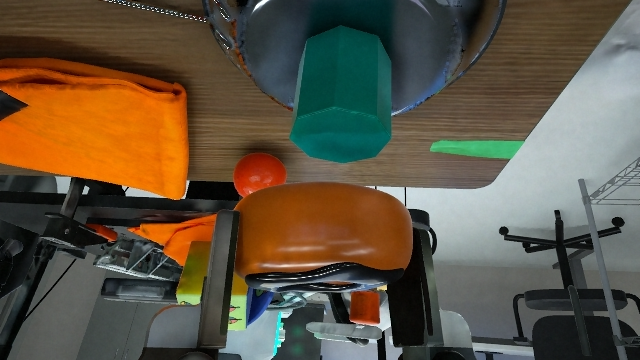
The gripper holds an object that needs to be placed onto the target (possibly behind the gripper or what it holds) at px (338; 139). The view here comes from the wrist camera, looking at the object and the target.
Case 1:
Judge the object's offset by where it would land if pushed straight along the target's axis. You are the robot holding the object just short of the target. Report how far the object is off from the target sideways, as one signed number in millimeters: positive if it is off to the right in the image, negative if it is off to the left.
-4.5 mm
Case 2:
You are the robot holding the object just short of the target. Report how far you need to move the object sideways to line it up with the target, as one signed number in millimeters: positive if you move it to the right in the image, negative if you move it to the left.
+4.5 mm
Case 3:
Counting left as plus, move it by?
-4.5 mm
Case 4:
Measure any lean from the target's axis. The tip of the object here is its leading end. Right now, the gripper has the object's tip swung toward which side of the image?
Left
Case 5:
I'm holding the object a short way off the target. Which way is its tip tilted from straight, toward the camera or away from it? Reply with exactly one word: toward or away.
toward
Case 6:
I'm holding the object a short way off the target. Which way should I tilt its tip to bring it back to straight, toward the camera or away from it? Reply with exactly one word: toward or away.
away
